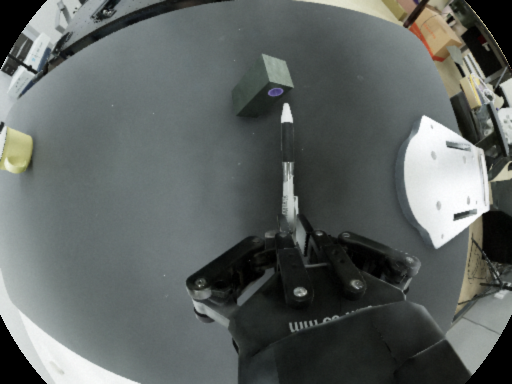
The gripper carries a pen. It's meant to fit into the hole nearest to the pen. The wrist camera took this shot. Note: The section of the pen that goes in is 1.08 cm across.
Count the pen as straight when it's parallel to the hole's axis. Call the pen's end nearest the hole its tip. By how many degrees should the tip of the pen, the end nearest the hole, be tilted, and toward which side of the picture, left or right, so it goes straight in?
11° to the left
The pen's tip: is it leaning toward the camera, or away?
toward
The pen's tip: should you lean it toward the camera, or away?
away
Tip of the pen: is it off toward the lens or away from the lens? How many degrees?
Toward the lens, 6°
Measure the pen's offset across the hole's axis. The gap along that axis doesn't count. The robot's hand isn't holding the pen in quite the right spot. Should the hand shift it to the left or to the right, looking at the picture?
It should shift it to the left.
